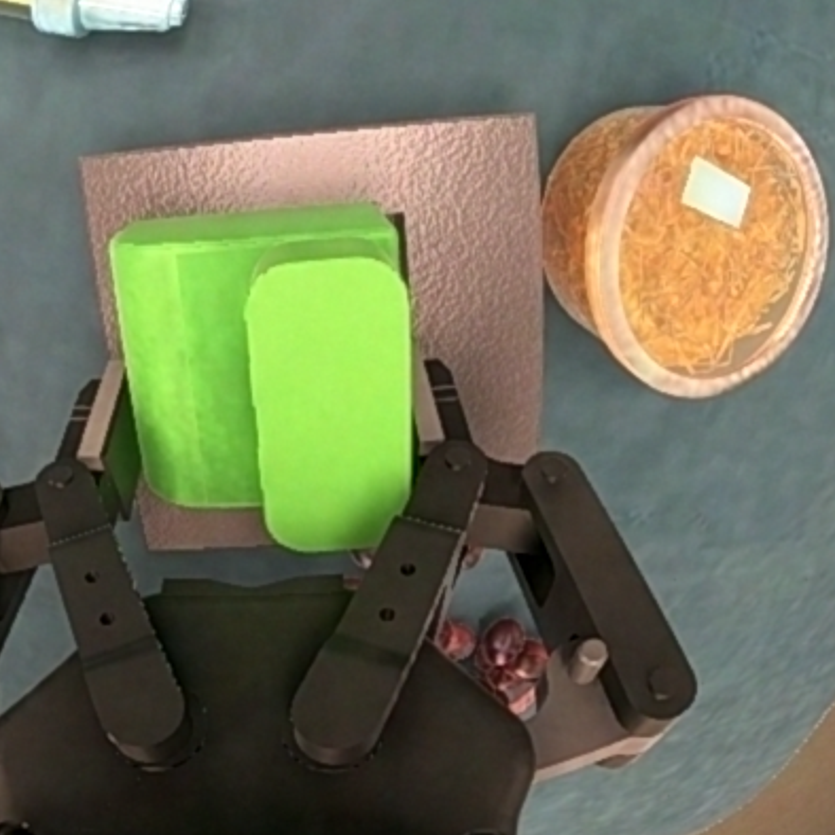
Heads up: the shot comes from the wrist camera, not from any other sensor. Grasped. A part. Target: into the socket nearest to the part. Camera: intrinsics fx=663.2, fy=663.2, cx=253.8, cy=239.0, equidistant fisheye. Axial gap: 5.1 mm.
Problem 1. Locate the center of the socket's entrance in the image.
(294, 340)
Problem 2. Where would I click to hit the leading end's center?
(263, 327)
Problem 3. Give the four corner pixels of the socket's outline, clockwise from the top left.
(162, 235), (404, 211), (415, 434), (194, 453)
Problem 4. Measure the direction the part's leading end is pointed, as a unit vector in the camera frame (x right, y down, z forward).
[0.06, -0.19, 0.98]
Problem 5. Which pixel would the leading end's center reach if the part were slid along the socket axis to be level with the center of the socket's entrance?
(264, 322)
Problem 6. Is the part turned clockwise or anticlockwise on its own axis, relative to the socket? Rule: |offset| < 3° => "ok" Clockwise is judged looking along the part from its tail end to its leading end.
ok
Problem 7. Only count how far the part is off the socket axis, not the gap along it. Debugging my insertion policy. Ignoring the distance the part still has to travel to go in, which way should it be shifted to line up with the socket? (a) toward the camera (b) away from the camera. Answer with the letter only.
b
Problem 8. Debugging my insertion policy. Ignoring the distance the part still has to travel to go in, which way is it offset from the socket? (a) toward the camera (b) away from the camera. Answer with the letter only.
a
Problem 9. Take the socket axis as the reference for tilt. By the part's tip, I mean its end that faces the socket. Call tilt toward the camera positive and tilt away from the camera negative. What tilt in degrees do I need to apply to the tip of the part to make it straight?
-2°
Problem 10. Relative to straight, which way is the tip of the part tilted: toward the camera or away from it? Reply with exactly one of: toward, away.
toward
